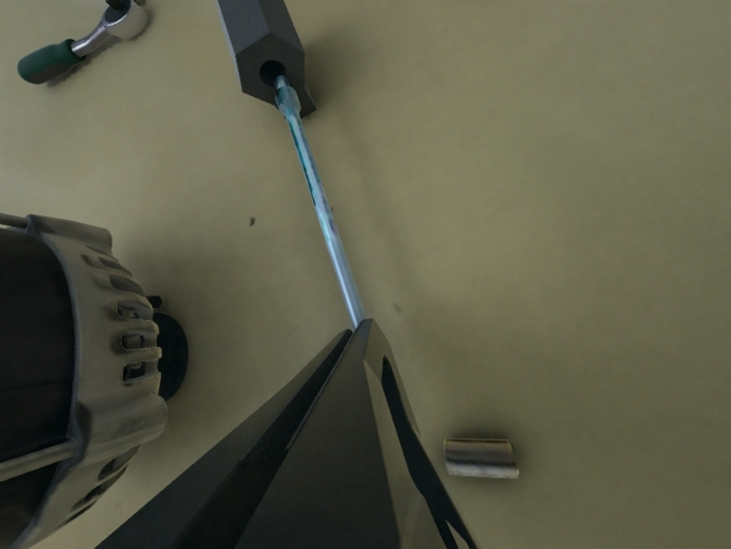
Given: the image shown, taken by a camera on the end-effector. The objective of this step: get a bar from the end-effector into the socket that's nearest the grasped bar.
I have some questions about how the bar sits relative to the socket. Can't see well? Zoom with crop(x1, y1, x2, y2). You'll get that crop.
crop(220, 0, 350, 130)
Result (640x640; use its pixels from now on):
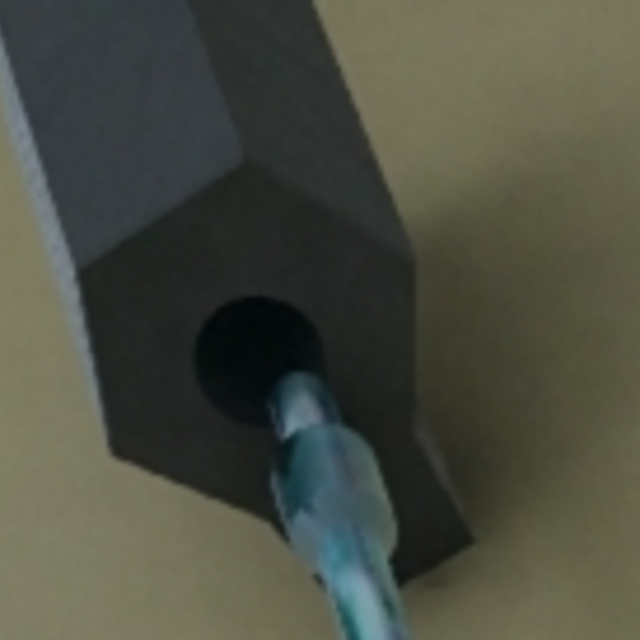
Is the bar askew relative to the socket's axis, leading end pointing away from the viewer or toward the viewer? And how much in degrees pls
1 degree toward
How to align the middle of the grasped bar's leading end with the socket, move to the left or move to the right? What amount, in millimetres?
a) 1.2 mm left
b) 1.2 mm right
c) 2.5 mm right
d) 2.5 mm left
d
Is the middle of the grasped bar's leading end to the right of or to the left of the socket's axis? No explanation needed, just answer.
right
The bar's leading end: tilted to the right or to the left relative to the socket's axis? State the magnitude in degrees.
2 degrees right
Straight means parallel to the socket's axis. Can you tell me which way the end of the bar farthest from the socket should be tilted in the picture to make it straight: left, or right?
Right
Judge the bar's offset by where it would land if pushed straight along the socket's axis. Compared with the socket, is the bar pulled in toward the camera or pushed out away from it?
Pushed out
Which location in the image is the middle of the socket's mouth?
(261, 364)
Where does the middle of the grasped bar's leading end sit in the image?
(299, 396)
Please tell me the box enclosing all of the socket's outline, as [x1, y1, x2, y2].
[193, 296, 326, 426]
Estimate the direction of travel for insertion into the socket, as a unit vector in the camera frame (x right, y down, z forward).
[-0.34, -0.91, 0.25]
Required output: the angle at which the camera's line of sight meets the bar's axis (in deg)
39
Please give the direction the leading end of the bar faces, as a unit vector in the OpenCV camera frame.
[-0.32, -0.92, 0.24]
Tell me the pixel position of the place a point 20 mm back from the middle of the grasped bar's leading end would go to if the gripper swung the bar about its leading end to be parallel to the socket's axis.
(354, 548)
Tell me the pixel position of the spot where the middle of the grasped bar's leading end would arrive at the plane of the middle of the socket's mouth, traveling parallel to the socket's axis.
(296, 387)
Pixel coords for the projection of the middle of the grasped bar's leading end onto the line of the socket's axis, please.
(264, 373)
